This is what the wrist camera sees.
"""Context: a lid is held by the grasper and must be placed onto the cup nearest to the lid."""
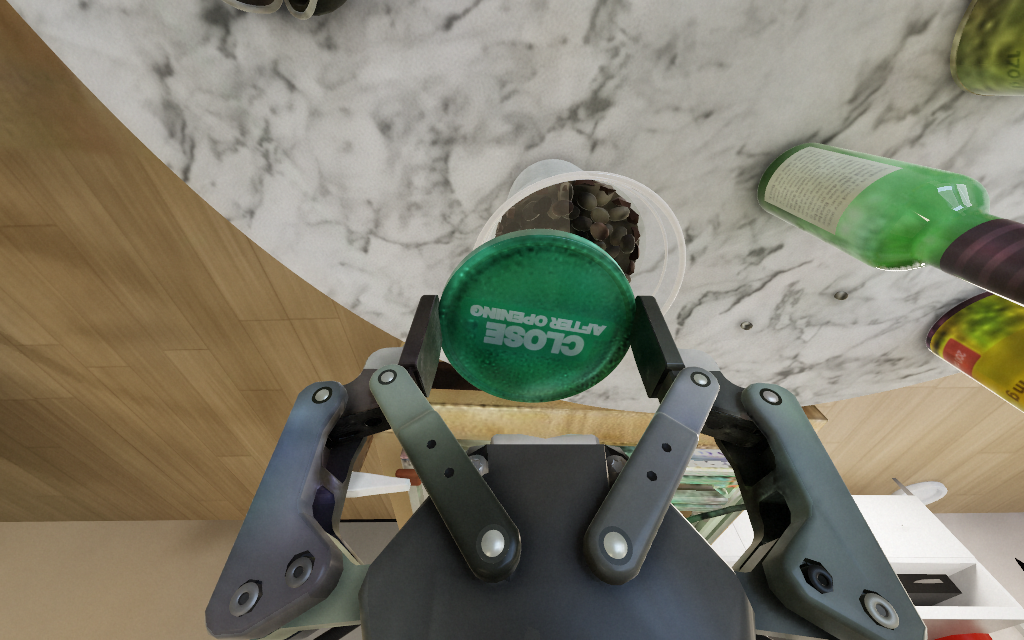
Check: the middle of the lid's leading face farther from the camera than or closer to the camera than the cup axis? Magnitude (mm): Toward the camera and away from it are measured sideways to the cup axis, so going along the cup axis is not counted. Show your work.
Leading end at (535, 323), cup at (575, 285)
Gap along the axis ≈ 11.1 mm
Pushed straight on, it lands at (533, 309)
Its miss has a component of 15.8 px farther from the camera
Scale that way ≈ 1.8 px/mm
Offset = 15.8 / 1.8 = 8.8 mm
Final answer: Farther, 8.8 mm

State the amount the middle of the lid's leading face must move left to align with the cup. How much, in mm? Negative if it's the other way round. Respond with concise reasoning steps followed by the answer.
Leading end at (535, 323), cup at (575, 285)
Gap along the axis ≈ 11.1 mm
Pushed straight on, it lands at (533, 309)
Its miss has a component of 45.4 px left
Scale that way ≈ 2.17 px/mm
Offset = 45.4 / 2.17 = 20.9 mm
Final answer: -20.9

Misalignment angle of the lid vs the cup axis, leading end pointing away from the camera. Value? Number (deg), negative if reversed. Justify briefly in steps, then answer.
If it were straight, the lid would be seen about 37° from end-on
It's seen about 33° from end-on
Its back end leans 37 - 33 = 4° closer to the camera, so its leading end points farther from the camera
Final answer: 4

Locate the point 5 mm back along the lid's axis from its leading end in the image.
(535, 329)

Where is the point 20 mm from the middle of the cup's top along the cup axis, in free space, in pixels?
(583, 310)

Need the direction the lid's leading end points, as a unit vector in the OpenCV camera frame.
[0.01, -0.53, 0.85]

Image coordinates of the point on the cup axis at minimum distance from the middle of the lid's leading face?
(579, 298)

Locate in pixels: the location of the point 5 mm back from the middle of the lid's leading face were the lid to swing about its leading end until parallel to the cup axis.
(535, 330)
